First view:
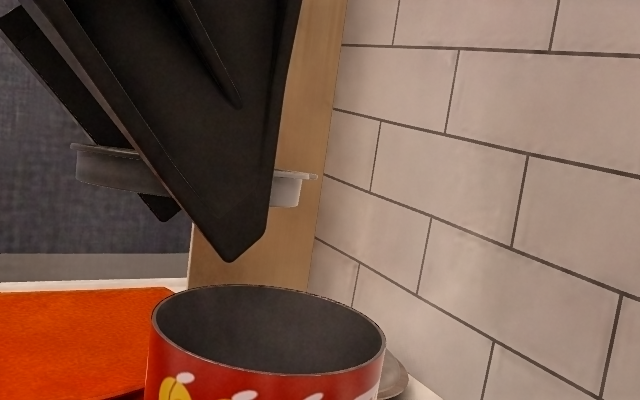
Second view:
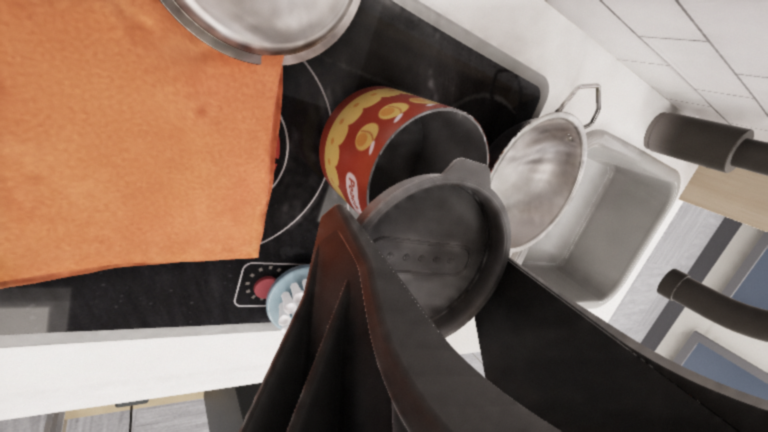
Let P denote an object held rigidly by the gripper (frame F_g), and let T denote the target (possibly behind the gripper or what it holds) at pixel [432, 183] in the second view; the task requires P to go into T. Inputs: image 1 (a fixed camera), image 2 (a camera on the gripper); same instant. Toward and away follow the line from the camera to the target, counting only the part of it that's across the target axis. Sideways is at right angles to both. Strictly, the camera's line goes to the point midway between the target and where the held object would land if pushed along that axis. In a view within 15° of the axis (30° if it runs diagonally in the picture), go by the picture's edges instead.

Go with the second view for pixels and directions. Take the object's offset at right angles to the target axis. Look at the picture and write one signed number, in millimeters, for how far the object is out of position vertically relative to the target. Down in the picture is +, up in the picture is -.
+25.9 mm
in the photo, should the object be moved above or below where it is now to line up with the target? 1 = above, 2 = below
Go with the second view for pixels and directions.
1
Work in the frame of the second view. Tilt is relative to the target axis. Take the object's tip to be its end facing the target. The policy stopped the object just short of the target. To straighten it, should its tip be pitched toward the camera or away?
Its tip should be pitched toward the camera.
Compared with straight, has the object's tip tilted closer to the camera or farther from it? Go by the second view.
Farther from the camera.
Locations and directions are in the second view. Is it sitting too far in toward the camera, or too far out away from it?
Too far in toward the camera
